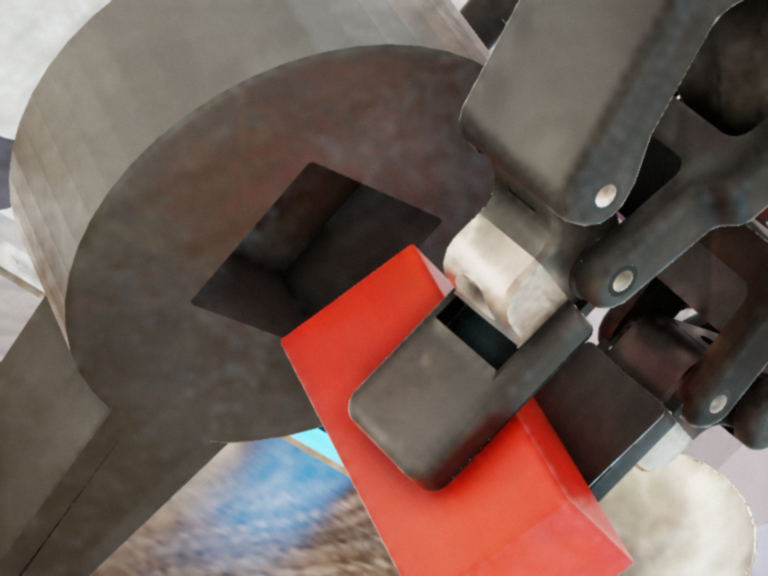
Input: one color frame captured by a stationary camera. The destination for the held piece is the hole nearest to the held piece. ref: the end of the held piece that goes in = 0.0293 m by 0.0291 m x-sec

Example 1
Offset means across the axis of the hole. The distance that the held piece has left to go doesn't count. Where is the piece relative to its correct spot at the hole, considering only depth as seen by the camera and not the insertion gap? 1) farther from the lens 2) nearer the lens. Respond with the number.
1

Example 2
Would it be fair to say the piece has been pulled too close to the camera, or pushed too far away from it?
pushed

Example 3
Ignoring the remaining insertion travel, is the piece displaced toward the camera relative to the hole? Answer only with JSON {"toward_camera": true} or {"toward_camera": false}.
{"toward_camera": false}

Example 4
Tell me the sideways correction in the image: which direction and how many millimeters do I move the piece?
Left, 4.1 mm

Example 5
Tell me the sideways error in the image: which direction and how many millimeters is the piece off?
Right, 4.1 mm

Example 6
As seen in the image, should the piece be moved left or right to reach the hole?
Left

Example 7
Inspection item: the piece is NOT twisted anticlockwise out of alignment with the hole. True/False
True

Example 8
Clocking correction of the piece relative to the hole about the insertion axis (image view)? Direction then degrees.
CCW 16.3 deg
